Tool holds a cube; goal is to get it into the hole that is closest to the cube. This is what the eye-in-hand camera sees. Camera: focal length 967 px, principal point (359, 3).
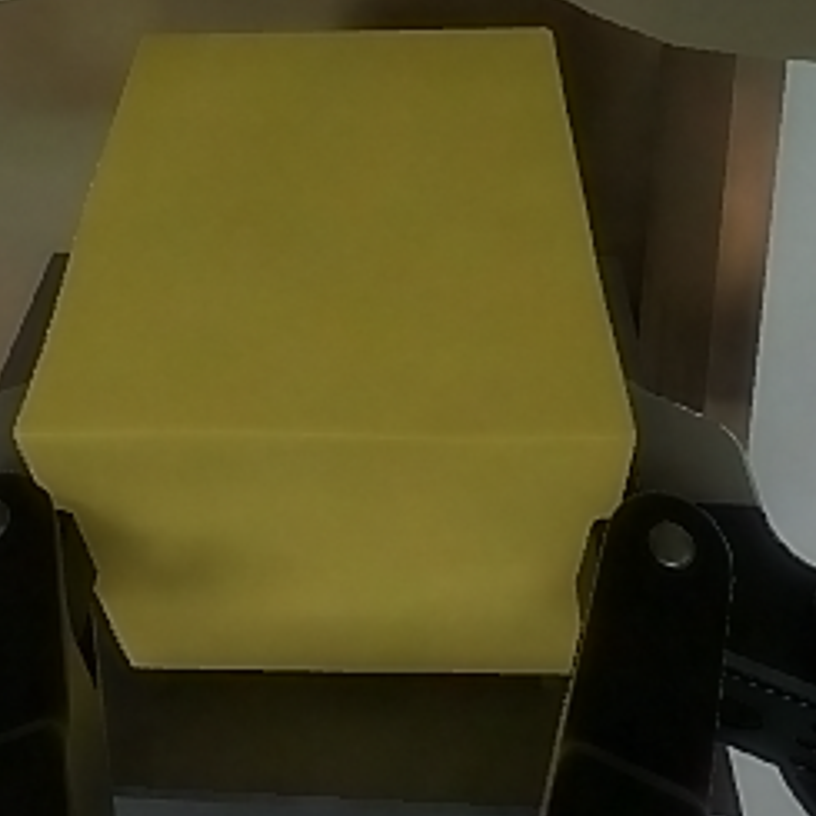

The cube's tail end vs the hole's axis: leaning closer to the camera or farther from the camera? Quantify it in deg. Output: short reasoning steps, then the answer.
Leading end at (358, 450)
50 mm back along its center line: (338, 246)
If it were straight, that would be at (338, 218)
The difference has a component of 26.7 px closer to the camera
At about 5.7 px/mm, that's 26.7 / 5.7 = 4.7 mm
Its tail end leans asin(4.7 / 50) = 5° that way, so its leading end points farther from the camera
=> Closer, 5 degrees
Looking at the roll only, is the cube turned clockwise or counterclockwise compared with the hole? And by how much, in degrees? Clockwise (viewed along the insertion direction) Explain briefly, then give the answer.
Across its leading end, its midline runs from (171, 449) to (548, 450)
Matched to the hole, that would run from (172, 444) to (549, 455)
So it's rolled about 2° counterclockwise
=> Counterclockwise, 2 degrees
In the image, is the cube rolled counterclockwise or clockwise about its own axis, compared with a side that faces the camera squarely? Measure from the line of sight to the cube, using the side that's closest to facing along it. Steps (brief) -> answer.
Across its leading end, its midline runs from (171, 449) to (548, 450)
Square to the camera, that would run from (168, 472) to (544, 428)
So it's rolled about 7° clockwise
=> Clockwise
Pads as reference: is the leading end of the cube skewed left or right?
Right
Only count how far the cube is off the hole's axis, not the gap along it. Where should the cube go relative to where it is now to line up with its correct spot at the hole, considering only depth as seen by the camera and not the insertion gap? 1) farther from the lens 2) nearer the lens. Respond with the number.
1
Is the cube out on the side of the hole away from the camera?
No
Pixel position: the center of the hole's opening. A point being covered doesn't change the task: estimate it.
(343, 457)
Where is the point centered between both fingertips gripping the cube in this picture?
(350, 244)
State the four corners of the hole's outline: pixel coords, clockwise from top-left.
(193, 299), (522, 303), (562, 689), (97, 669)
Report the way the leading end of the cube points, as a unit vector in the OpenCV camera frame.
[0.05, 0.79, 0.61]
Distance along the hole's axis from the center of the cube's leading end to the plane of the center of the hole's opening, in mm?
2.9 mm
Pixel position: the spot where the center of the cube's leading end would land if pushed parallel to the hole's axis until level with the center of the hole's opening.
(359, 461)
